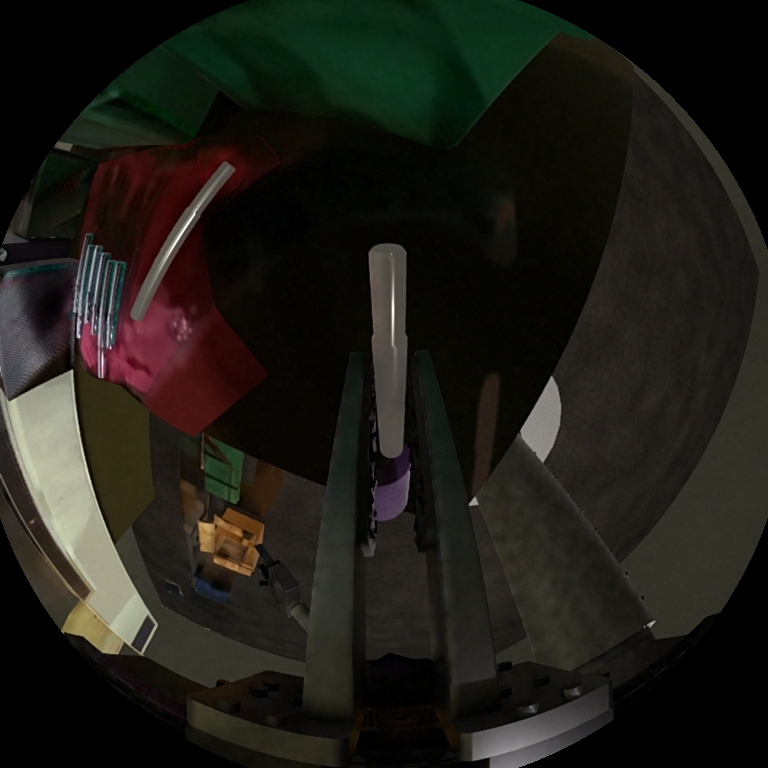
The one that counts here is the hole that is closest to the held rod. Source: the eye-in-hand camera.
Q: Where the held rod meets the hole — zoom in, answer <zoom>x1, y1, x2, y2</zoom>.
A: <zoom>330, 390, 430, 490</zoom>
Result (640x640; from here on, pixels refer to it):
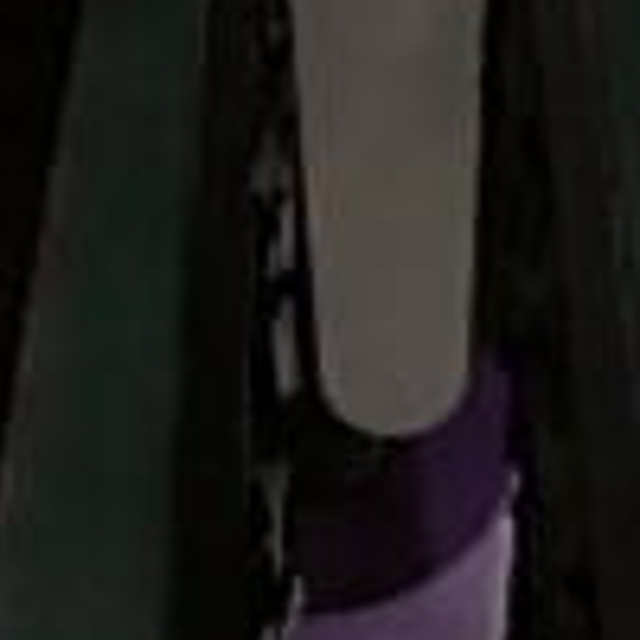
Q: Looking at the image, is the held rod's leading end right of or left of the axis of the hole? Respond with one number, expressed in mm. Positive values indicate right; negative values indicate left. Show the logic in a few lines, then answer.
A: Leading end at (393, 381), hole at (307, 433)
Gap along the axis ≈ 2.1 mm
Pushed straight in, it lands at (394, 398)
Its miss has a component of 88.6 px right
Scale that way ≈ 14.93 px/mm
Offset = 88.6 / 14.93 = 5.9 mm
Final answer: 5.9
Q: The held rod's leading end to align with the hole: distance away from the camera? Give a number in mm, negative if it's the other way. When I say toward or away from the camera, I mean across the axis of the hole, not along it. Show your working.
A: Leading end at (393, 381), hole at (307, 433)
Gap along the axis ≈ 2.1 mm
Pushed straight in, it lands at (394, 398)
Its miss has a component of 31.1 px farther from the camera
Scale that way ≈ 12.22 px/mm
Offset = 31.1 / 12.22 = 2.5 mm
Final answer: -2.5
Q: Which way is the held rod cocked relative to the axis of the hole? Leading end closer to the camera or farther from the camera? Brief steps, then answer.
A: Leading end at (393, 381)
30 mm back along its center line: (389, 101)
If it were straight, that would be at (389, 61)
The difference has a component of 38.3 px closer to the camera
At about 13.18 px/mm, that's 38.3 / 13.18 = 2.9 mm
Its back end leans asin(2.9 / 30) = 6° that way, so its leading end points farther from the camera
Final answer: farther
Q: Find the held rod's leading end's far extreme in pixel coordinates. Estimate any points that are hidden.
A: (390, 320)
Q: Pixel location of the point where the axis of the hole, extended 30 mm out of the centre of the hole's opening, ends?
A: (282, 126)
